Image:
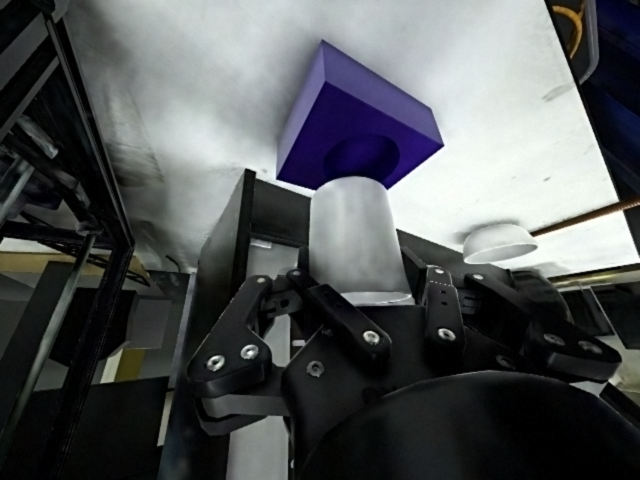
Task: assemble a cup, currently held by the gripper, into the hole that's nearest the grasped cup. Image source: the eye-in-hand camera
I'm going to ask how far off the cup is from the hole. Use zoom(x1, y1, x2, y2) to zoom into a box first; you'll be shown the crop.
zoom(120, 60, 430, 370)
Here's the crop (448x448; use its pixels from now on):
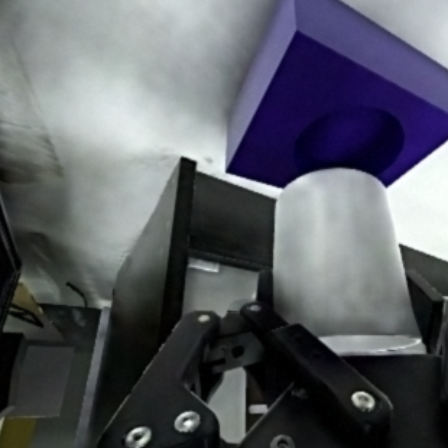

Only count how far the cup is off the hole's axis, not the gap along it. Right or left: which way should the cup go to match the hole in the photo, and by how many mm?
Right, 13.3 mm

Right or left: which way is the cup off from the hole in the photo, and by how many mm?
Left, 13.3 mm

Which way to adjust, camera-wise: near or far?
Near.
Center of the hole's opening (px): [347, 152]
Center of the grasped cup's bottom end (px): [330, 200]
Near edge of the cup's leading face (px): [323, 167]
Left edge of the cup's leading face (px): [280, 207]
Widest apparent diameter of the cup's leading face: 105 px
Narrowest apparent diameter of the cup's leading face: 58 px
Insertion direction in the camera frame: [-0.04, -0.92, 0.40]
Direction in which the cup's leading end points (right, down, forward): [-0.02, -0.92, 0.38]
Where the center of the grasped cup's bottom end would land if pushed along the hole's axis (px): [325, 159]
